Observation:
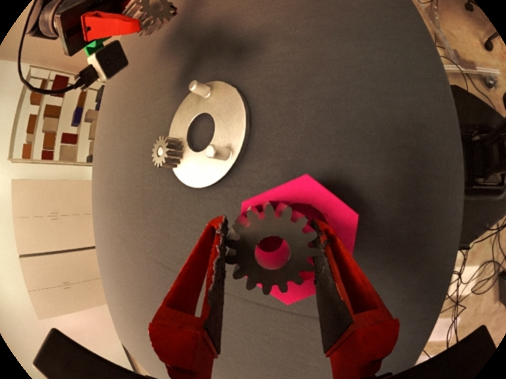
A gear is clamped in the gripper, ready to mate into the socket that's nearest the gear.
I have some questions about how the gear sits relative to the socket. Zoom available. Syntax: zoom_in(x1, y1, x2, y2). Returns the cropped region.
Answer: zoom_in(150, 110, 410, 370)
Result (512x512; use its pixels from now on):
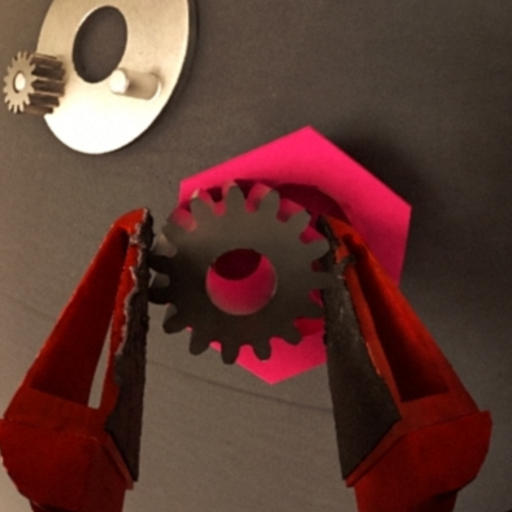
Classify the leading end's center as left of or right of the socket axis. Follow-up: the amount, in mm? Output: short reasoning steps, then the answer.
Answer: Leading end at (234, 254), socket at (293, 264)
Gap along the axis ≈ 1.8 mm
Pushed straight in, it lands at (234, 253)
Its miss has a component of 58.6 px left
Scale that way ≈ 3.49 px/mm
Offset = 58.6 / 3.49 = 16.8 mm
Answer: left, 16.8 mm
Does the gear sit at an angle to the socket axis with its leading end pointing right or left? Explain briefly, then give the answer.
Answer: Leading end at (234, 254)
20 mm back along its center line: (239, 275)
If it were straight, that would be at (234, 271)
The difference has a component of 5.3 px right
At about 4.33 px/mm, that's 5.3 / 4.33 = 1.2 mm
Its back end leans asin(1.2 / 20) = 3° that way, so its leading end points left
Answer: left
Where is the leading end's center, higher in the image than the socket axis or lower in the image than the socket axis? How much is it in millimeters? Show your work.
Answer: Leading end at (234, 254), socket at (293, 264)
Gap along the axis ≈ 1.8 mm
Pushed straight in, it lands at (234, 253)
Its miss has a component of 11.4 px up in the image
Scale that way ≈ 3.39 px/mm
Offset = 11.4 / 3.39 = 3.4 mm
Answer: higher, 3.4 mm
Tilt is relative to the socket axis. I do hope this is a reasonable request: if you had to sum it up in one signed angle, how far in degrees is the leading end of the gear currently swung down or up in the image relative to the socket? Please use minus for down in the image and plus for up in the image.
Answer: +2°
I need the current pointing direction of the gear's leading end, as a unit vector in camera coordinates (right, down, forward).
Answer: [0.02, 0.01, 1.00]
